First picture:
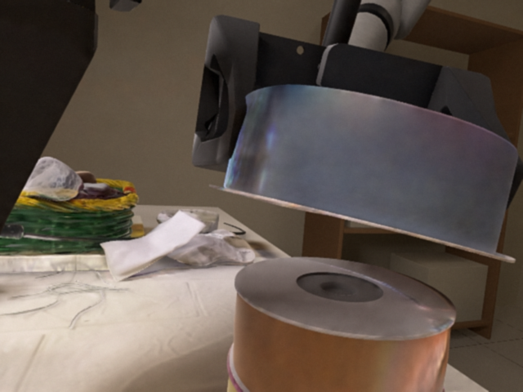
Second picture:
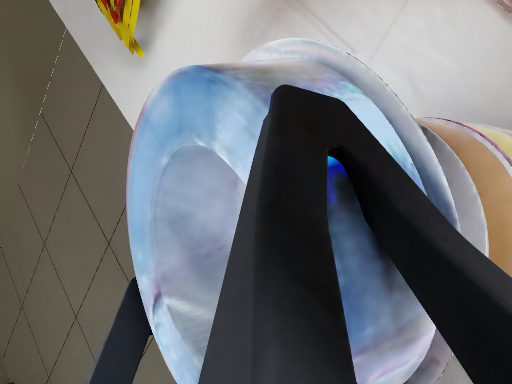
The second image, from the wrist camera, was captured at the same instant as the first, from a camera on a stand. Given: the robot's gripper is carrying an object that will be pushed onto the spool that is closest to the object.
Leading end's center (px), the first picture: [343, 221]
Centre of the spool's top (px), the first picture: [338, 285]
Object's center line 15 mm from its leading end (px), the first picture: [353, 175]
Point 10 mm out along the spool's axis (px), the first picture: [341, 255]
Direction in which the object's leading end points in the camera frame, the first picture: [-0.22, 0.97, 0.00]
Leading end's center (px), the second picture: [303, 230]
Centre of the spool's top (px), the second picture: [360, 239]
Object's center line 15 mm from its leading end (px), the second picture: [255, 245]
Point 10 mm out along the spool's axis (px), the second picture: [336, 242]
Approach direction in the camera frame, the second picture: [0.73, -0.02, 0.68]
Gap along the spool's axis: 21.8 mm
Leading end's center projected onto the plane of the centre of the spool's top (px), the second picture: [358, 225]
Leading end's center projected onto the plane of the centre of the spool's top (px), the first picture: [336, 288]
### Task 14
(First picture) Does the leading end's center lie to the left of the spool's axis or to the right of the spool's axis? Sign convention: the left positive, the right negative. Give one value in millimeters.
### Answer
0.5
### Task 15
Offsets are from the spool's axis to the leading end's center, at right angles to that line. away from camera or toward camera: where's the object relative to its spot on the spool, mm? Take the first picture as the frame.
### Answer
toward camera, 3.8 mm
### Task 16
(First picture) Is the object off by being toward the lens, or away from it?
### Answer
Toward the lens, 3.8 mm.
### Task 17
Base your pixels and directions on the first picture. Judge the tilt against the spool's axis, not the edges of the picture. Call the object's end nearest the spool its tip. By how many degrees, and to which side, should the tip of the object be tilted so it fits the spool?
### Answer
7.2° to the right
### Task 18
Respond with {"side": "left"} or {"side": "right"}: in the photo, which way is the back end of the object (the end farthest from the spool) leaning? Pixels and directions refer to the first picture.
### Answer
{"side": "right"}
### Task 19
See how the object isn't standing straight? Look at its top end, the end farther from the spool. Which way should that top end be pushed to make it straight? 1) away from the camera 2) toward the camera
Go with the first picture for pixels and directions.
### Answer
2
